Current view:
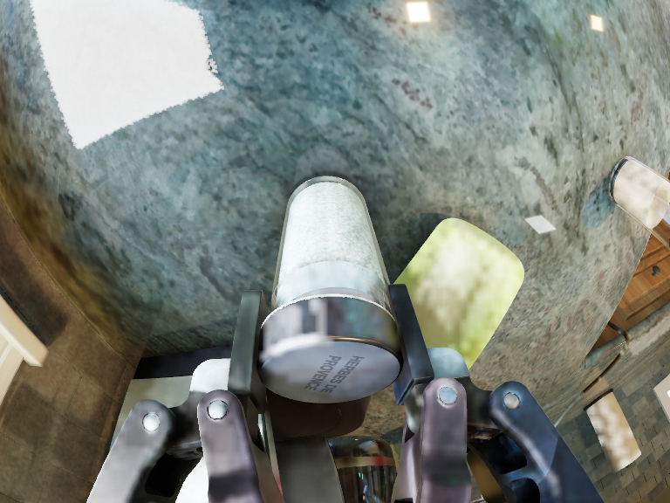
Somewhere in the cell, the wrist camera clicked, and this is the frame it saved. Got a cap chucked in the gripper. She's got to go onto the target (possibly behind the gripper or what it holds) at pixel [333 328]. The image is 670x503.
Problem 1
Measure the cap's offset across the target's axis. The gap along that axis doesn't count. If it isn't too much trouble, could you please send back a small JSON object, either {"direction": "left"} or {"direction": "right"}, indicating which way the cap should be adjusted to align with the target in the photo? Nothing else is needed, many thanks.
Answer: {"direction": "right"}
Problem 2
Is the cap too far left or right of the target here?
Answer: left
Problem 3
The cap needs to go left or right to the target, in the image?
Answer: Right
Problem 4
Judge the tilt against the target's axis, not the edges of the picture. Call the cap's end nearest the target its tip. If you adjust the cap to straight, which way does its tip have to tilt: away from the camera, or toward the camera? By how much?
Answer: Away from the camera, 3 degrees
